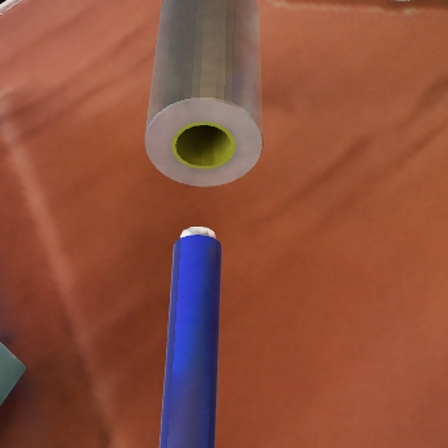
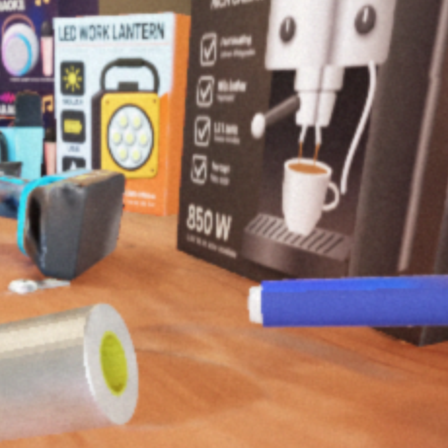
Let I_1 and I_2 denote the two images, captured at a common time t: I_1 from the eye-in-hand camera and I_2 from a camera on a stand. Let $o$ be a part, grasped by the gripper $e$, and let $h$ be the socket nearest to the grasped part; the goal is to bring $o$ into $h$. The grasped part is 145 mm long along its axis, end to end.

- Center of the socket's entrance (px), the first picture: x=203, y=146
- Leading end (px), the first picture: x=198, y=234
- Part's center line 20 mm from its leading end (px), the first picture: x=192, y=330
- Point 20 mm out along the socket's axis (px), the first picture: x=200, y=210
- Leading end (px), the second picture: x=250, y=304
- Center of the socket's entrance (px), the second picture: x=114, y=363
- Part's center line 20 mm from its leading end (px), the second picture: x=353, y=302
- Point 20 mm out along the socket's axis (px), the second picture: x=198, y=349
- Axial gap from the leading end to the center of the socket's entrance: 33.2 mm
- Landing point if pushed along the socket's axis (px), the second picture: x=104, y=332
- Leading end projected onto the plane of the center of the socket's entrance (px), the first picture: x=203, y=121
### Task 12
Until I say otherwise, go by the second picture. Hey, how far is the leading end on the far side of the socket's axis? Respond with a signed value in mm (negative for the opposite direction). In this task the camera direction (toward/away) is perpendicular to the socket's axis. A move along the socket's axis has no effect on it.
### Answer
-2.5
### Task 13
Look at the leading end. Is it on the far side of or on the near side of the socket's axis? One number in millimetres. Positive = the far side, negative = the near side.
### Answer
-2.5
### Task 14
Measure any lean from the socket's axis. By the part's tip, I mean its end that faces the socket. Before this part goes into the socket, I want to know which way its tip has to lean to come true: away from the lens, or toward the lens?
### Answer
Away from the lens
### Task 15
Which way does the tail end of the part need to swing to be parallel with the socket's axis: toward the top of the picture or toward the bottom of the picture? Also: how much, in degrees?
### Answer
10° up
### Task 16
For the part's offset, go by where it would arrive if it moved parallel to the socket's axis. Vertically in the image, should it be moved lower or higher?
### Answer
Lower
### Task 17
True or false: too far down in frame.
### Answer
False
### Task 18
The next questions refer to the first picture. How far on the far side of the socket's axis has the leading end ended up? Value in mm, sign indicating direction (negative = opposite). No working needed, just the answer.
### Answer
-7.7
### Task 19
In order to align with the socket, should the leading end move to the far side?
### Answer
Yes
